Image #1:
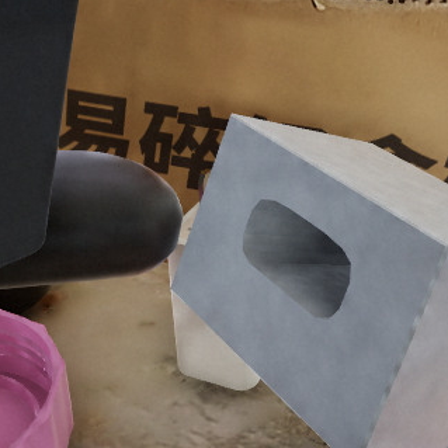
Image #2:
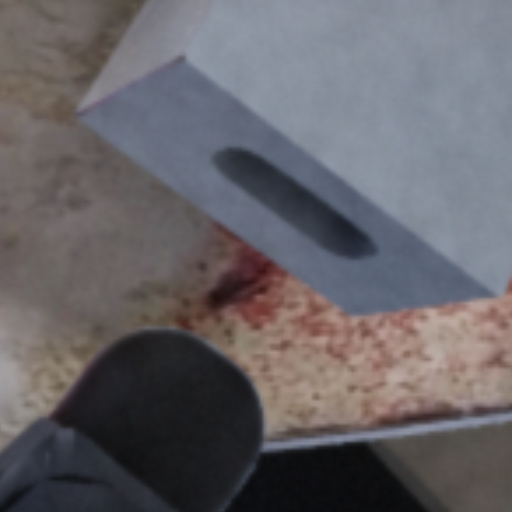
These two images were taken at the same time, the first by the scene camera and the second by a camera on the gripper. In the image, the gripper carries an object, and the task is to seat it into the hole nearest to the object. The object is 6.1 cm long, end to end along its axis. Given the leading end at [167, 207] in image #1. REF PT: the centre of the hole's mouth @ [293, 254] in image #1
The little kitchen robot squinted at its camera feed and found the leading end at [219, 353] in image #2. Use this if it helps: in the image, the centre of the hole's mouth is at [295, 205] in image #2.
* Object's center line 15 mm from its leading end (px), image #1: [76, 210]
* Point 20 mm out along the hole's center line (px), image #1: [210, 251]
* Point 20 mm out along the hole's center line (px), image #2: [240, 310]
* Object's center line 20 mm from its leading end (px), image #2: [138, 462]
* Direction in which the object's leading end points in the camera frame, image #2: [0.58, -0.73, 0.37]
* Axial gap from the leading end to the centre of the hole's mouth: 29.6 mm
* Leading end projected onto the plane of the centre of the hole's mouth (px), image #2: [305, 190]
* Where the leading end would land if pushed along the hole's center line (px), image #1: [296, 218]
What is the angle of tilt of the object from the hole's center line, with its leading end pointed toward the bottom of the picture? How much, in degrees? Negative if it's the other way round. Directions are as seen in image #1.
-6.1
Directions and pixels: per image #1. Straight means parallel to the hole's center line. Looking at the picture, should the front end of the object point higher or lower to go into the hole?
lower
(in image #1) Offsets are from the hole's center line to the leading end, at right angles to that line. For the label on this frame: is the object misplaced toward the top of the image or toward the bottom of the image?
Top
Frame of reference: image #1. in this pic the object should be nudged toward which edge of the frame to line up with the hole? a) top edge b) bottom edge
b
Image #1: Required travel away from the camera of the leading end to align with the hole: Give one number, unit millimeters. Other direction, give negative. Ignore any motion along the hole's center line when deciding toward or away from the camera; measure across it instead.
0.3
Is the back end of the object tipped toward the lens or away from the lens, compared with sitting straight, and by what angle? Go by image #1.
Away from the lens, 8.3°
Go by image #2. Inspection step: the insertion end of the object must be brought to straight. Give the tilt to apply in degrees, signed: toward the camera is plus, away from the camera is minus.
-6.3°
